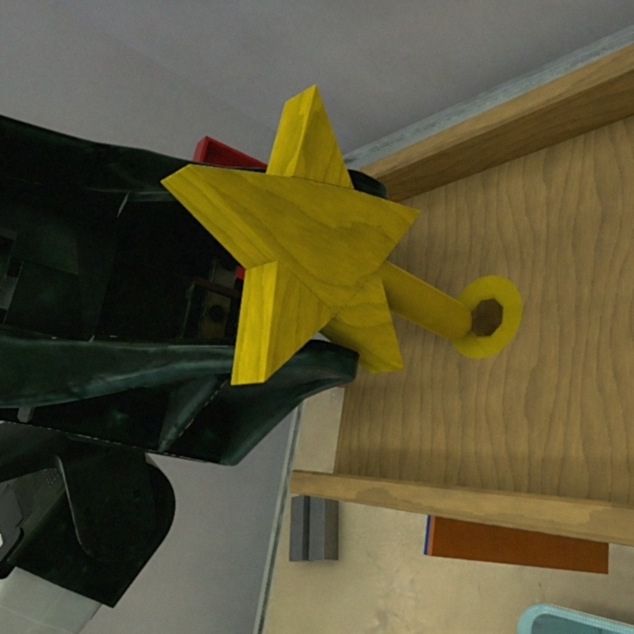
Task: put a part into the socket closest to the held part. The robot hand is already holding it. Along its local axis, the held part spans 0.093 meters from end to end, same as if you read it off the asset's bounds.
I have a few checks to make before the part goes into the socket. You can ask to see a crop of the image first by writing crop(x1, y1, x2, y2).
crop(330, 210, 540, 420)
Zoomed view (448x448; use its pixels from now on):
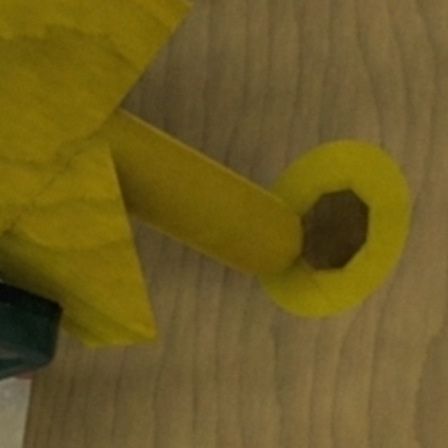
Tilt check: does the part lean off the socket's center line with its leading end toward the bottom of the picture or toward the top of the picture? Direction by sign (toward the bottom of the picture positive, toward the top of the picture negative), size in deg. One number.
+2
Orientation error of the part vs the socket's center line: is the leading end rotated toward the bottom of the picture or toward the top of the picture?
Down
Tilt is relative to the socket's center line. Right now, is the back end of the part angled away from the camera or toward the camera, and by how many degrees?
Toward the camera, 3 degrees
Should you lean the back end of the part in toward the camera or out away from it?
away
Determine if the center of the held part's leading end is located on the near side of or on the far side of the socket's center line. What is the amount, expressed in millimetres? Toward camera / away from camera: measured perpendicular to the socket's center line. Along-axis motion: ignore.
4 mm to the far side
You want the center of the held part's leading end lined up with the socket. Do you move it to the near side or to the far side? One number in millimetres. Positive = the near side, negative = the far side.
+4
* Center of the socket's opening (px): (327, 227)
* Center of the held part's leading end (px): (277, 244)
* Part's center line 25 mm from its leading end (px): (157, 180)
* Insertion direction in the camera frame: [0.76, 0.29, 0.58]
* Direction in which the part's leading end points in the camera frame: [0.72, 0.31, 0.62]
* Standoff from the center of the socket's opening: 2 mm
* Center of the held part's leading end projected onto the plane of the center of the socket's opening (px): (288, 248)
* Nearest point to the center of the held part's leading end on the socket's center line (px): (317, 222)
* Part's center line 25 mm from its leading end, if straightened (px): (147, 184)
